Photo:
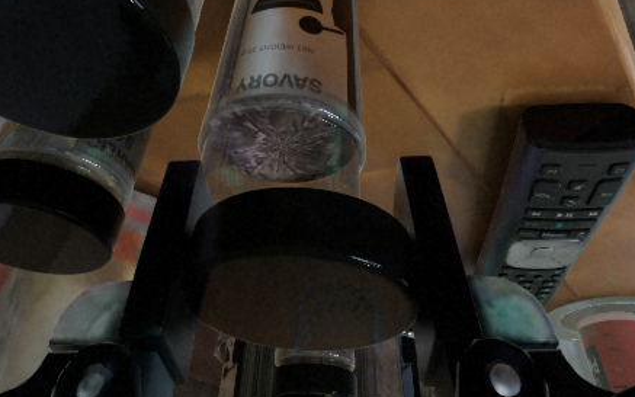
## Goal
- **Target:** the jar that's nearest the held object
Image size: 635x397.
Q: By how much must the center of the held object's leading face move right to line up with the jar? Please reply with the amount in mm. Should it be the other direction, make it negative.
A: -6
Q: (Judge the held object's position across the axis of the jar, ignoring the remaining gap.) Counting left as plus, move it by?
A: 6 mm
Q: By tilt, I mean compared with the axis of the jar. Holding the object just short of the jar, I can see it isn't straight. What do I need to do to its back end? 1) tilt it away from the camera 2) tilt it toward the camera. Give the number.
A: 1
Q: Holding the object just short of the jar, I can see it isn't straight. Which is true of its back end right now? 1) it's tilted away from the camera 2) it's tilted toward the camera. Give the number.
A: 2
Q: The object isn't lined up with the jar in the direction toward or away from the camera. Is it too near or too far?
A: Too near
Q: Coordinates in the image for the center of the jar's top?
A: [281, 159]
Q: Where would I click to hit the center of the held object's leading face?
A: [302, 248]
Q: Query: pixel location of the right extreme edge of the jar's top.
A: [365, 166]
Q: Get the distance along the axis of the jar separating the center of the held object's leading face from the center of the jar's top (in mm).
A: 26
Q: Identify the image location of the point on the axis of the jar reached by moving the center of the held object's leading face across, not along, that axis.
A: [271, 261]
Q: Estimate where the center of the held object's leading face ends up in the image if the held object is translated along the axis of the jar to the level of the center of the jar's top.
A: [307, 145]
